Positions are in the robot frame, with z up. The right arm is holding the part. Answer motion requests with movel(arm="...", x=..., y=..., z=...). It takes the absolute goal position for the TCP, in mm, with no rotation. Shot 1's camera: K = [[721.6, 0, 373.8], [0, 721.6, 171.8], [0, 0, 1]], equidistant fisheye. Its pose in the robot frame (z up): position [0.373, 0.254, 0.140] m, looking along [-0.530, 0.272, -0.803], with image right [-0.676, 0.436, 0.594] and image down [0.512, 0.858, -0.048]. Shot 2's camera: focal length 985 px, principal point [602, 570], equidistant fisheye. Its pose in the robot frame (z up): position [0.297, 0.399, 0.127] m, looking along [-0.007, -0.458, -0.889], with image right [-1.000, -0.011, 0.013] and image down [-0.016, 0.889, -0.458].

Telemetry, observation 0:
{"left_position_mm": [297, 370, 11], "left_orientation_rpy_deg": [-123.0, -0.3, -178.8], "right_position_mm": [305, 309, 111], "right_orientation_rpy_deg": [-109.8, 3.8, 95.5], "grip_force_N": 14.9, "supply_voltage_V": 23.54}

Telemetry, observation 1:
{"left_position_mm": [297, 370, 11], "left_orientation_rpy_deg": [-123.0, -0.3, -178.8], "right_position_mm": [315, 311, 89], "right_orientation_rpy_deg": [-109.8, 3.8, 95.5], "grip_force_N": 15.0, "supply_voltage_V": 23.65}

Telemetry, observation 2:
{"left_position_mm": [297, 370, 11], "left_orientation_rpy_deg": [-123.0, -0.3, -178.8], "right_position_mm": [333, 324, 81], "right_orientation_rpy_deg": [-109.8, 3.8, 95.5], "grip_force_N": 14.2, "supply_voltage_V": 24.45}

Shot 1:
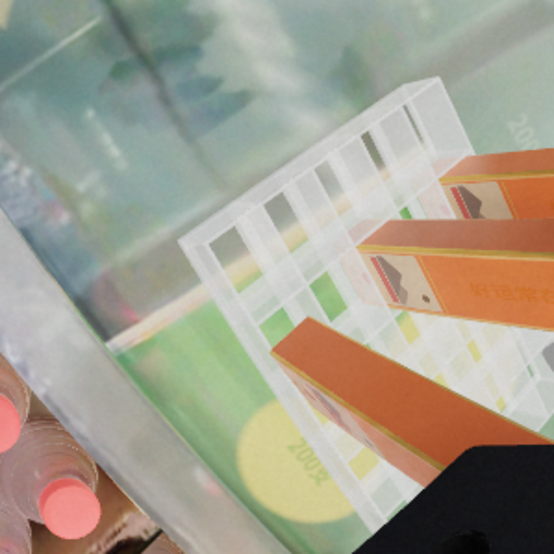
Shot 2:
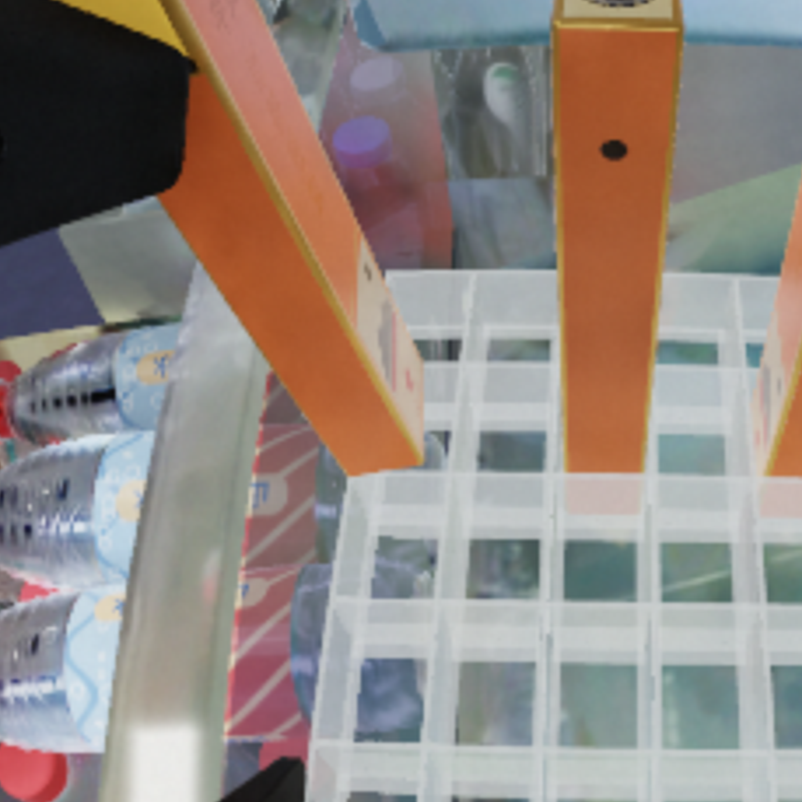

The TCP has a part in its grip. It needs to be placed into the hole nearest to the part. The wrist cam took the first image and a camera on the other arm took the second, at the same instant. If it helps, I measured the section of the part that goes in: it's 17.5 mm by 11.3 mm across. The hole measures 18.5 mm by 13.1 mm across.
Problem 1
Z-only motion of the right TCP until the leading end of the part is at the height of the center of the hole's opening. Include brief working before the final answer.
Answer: Now at [333, 324, 81]
Move by [0, 0, -3]
x: 333 + 0 = 333
y: 324 + 0 = 324
z: 81 - 3 = 78
=> movel(arm="right", x=333, y=324, z=78)
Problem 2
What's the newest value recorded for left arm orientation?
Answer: [-123.0, -0.3, -178.8]
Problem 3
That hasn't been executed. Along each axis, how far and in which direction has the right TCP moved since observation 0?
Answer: [28, 15, -30]
